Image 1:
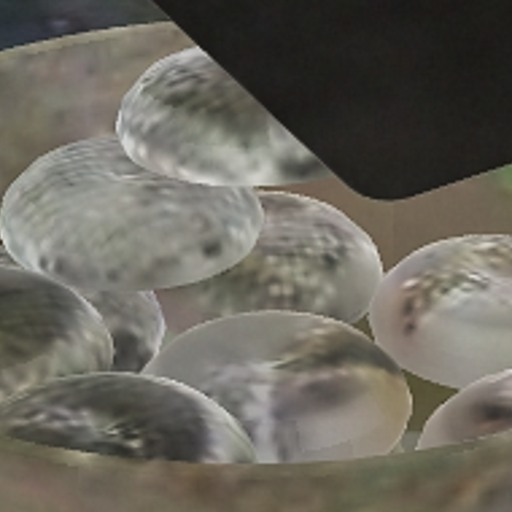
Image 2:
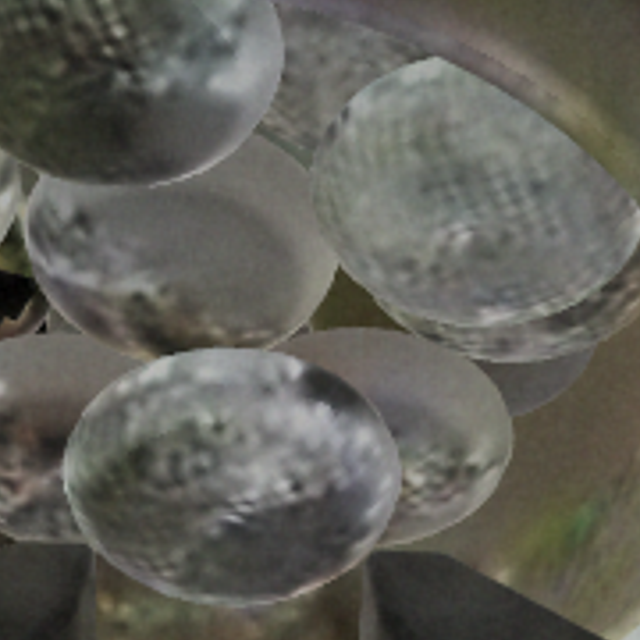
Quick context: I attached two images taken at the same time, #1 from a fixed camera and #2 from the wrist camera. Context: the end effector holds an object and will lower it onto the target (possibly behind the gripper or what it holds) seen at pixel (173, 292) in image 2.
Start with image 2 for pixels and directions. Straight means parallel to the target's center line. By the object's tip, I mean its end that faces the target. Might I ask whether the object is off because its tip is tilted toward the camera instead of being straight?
No
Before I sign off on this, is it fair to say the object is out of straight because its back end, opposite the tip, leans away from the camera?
No
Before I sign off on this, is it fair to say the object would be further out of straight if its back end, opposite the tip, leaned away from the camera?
No
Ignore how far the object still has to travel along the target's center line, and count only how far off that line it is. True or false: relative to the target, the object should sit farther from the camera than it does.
True
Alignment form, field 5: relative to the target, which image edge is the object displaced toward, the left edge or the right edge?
Right edge
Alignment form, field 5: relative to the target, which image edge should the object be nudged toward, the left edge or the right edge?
Left edge
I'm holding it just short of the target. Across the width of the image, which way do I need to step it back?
To the left.
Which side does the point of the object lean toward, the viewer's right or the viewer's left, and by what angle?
The viewer's left, 4°
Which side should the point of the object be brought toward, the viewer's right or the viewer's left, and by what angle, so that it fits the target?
The viewer's right, 4°
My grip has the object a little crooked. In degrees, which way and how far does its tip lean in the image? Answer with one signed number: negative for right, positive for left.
4°
